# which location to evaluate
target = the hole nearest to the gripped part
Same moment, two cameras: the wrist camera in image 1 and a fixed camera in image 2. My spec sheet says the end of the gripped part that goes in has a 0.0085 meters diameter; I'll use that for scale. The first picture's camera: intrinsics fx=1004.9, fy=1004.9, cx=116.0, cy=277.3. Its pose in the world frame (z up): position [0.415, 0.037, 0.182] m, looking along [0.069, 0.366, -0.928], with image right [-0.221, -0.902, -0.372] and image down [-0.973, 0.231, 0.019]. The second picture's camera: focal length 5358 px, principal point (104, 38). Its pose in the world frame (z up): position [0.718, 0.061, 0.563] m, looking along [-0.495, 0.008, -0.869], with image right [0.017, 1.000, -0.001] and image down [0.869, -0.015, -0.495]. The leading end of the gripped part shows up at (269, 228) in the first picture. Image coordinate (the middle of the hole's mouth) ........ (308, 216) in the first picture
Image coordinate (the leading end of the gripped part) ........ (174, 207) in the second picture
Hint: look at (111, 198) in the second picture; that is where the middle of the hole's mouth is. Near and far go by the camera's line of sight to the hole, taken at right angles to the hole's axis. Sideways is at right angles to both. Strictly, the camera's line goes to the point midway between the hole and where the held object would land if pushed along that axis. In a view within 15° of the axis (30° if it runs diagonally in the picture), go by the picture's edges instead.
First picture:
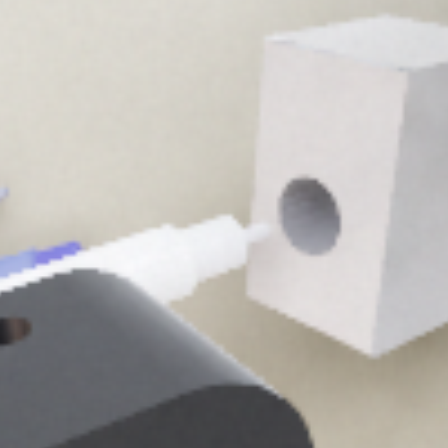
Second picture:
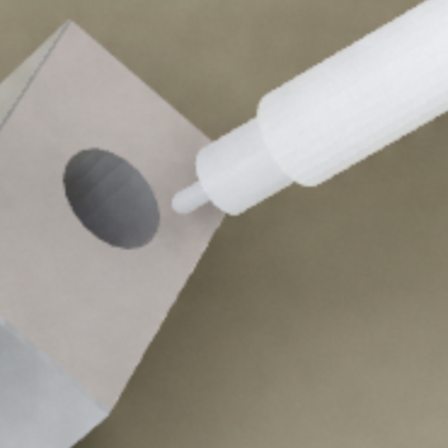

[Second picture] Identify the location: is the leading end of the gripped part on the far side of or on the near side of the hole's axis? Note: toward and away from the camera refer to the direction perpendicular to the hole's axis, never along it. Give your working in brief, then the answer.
The second picture: leading end at (174, 207), hole at (111, 198)
The first picture: leading end at (269, 228), hole at (308, 216)
Let g be the gap along the axis, d the offset away from the second picture's camera, and s the offset downward in the second picture
s ≈ 5.6 mm
In the second picture it looks 4.7 mm out along the axis: 0.74 g + 0.67 d = 4.7
In the first picture it looks -0.2 mm across the axis (down is positive): 0.73 d - 0.68 s = -0.2
Solving: g = 1.9 mm, d = 4.9 mm
=> far side
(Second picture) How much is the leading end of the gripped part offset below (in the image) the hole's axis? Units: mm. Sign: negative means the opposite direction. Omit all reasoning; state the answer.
5.6
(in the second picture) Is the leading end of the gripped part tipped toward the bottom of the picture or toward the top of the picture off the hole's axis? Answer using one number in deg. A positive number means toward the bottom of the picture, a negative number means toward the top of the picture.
-10
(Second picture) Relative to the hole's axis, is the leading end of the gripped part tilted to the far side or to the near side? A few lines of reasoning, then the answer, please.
If it were straight, the gripped part would be seen about 49° from end-on
It's seen about 59° from end-on
Its back end leans 59 - 49 = 10° to the far side, so its leading end points to the near side
=> near side
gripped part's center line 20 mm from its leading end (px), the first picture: (166, 263)
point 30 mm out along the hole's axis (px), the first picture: (169, 262)
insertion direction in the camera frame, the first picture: [0.78, -0.26, 0.57]
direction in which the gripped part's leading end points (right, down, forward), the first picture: [0.88, -0.30, 0.35]
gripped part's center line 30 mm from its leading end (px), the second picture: (372, 93)
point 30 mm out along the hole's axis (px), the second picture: (261, 64)
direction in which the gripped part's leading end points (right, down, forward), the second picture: [-0.74, 0.45, 0.51]
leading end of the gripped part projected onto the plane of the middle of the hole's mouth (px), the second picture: (164, 216)
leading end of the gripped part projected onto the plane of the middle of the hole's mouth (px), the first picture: (277, 225)
